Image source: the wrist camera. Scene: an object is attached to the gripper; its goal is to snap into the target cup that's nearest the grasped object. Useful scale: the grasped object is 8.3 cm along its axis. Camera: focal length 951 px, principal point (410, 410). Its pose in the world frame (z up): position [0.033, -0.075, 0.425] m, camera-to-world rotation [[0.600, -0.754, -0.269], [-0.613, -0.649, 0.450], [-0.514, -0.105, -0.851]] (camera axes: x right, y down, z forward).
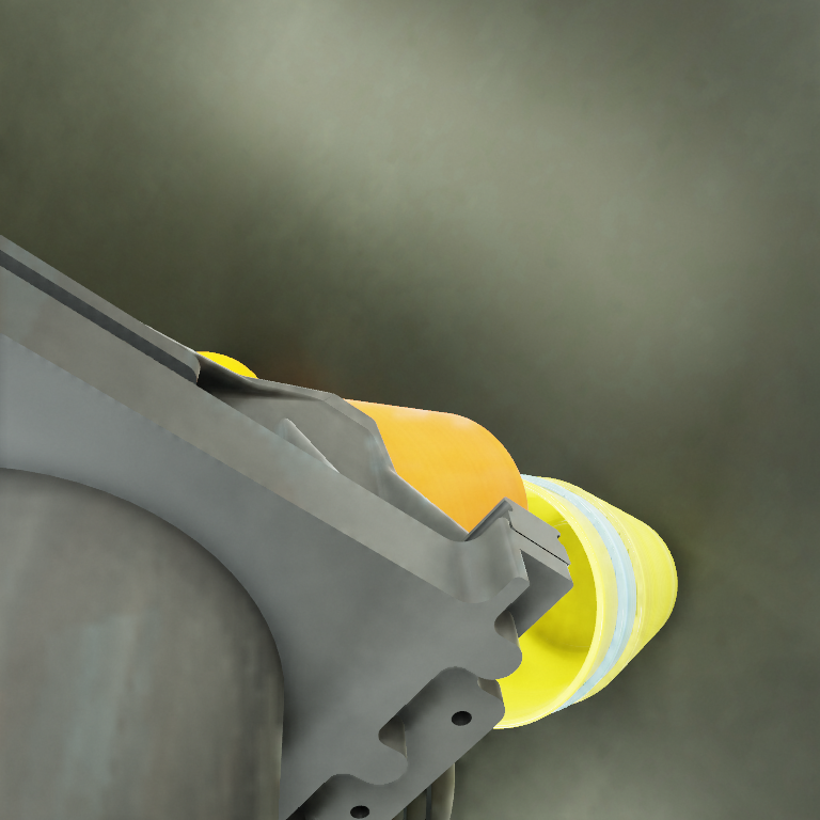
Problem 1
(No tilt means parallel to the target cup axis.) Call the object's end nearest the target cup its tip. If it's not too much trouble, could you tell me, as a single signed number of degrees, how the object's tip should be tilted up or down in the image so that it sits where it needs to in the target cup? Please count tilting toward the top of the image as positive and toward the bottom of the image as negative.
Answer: -9.3°
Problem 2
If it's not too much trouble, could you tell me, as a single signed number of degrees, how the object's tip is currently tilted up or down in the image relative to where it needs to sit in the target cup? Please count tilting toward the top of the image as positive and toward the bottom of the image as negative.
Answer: +9.3°
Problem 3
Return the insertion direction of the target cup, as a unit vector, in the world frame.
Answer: [0.00, 0.00, -1.00]
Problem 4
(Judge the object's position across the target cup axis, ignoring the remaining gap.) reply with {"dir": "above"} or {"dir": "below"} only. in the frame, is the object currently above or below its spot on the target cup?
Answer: {"dir": "above"}
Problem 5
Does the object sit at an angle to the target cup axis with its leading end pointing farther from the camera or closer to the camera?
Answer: Closer
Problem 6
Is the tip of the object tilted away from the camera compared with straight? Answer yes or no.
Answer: no
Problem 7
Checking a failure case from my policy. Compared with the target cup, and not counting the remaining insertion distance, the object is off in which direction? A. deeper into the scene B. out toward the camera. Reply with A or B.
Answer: B
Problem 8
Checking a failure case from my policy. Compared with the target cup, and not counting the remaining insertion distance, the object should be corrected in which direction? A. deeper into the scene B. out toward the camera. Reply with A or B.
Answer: A
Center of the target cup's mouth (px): (483, 598)
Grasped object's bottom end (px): (446, 507)
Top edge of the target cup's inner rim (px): (475, 479)
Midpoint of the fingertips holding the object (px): (337, 422)
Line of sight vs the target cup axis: 26.9°
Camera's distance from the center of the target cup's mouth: 30.1 cm
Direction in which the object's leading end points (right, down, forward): [0.58, -0.07, 0.81]
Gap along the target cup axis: 28 mm
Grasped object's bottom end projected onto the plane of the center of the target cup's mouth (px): (489, 509)
